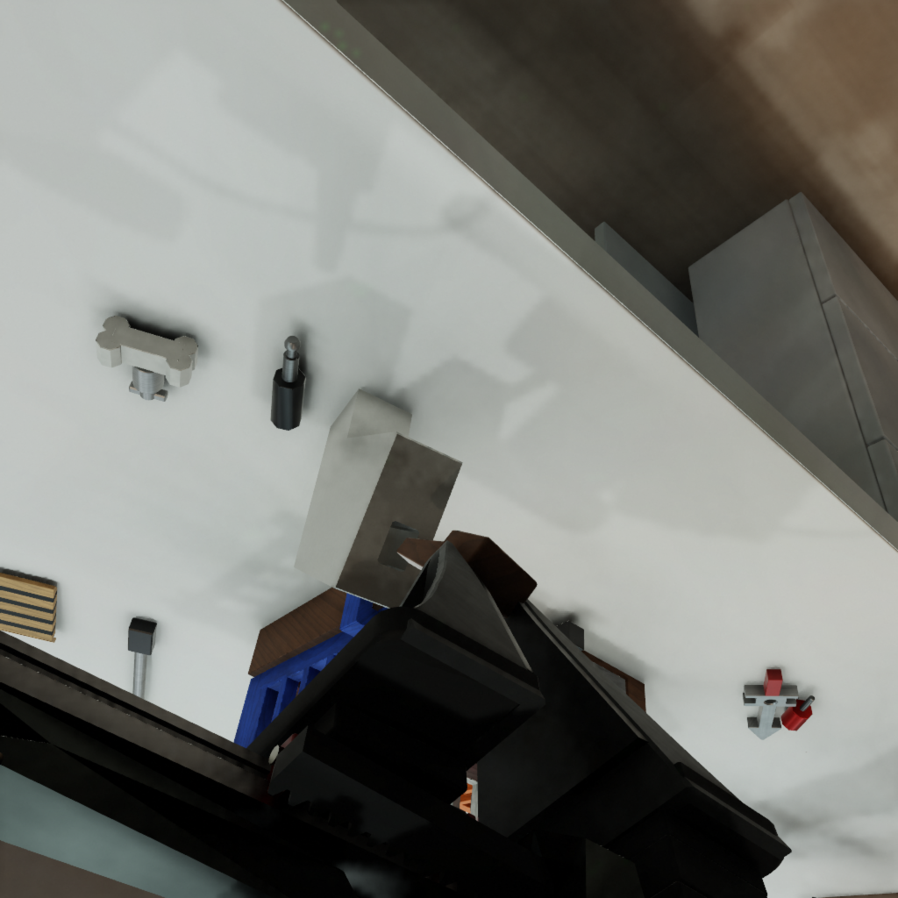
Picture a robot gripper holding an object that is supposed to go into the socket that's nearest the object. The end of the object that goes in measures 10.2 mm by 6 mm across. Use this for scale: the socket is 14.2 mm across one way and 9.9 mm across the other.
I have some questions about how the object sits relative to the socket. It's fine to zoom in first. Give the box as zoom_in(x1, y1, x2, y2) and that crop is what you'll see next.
zoom_in(330, 470, 470, 610)
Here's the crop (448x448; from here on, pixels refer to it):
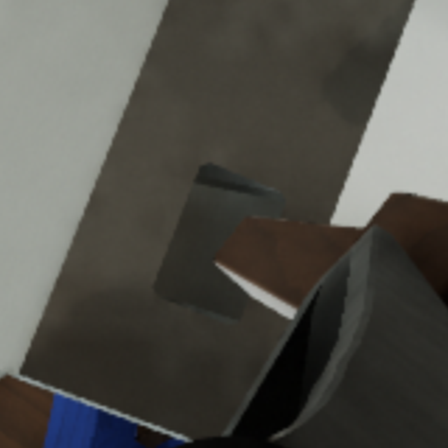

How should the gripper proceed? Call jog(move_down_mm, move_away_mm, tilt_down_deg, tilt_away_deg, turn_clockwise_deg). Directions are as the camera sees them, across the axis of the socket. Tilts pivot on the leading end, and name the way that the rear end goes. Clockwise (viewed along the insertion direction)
jog(-0.4, 3.5, -1, -1, -18)

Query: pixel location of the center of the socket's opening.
[220, 243]

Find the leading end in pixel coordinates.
[250, 256]

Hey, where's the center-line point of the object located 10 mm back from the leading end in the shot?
[290, 268]

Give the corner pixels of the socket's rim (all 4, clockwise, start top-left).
[202, 159], [288, 195], [237, 328], [149, 293]

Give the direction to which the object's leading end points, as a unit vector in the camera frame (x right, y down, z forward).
[-0.39, 0.00, 0.92]

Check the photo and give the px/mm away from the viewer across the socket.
9.4

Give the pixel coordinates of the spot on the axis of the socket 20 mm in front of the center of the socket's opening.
[292, 262]

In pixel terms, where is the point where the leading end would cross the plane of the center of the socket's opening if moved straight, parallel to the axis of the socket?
[186, 239]

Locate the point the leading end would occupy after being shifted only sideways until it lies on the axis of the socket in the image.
[286, 261]
